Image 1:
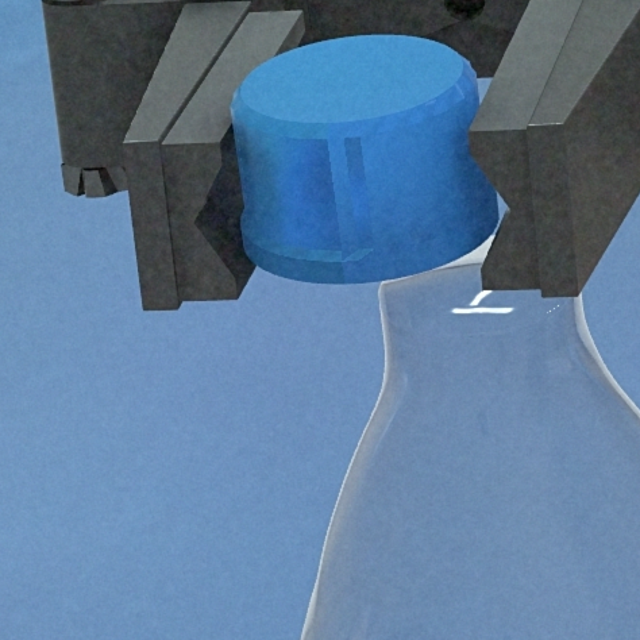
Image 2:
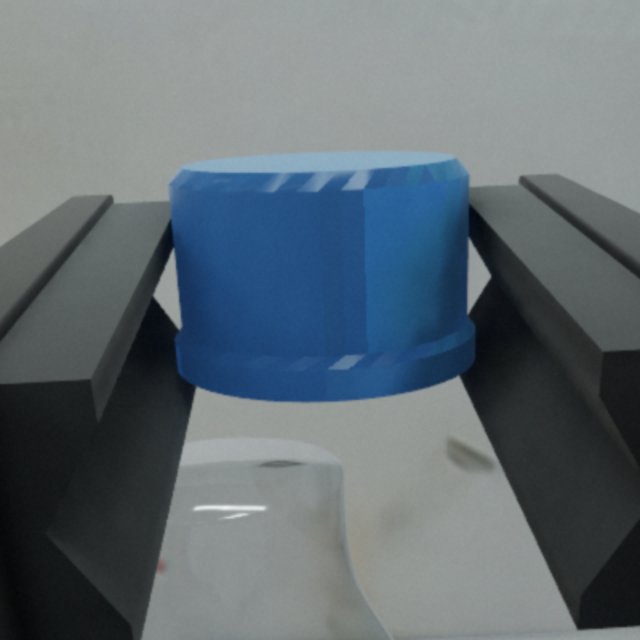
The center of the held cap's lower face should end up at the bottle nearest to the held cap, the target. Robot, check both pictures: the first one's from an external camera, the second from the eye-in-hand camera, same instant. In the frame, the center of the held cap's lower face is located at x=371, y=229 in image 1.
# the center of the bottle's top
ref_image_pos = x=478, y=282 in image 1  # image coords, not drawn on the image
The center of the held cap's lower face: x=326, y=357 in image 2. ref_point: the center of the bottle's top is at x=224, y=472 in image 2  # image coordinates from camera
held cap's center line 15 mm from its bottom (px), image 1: x=357, y=120
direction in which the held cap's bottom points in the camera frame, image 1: [0.13, 0.90, 0.42]
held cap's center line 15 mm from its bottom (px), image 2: x=320, y=219
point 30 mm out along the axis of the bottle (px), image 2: x=201, y=186
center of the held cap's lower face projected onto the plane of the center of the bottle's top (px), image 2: x=330, y=452
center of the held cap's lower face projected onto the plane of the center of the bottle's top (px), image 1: x=382, y=305
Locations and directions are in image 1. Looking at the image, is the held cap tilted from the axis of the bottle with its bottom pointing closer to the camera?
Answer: yes
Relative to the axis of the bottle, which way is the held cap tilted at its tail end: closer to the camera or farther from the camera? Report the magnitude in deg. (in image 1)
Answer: 3° farther
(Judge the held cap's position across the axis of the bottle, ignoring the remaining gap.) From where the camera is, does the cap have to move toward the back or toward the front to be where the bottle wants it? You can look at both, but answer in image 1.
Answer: back
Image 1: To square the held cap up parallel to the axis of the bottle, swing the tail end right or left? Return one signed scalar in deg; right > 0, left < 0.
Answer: -1
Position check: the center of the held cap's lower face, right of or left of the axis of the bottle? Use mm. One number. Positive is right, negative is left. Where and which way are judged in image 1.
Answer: -12.6
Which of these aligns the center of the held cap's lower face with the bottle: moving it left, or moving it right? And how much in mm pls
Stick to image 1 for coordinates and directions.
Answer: 12.6 mm right
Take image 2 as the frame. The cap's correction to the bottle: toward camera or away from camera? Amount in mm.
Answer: Toward camera, 4.8 mm.
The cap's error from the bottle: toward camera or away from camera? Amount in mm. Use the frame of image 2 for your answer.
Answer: Away from camera, 4.8 mm.
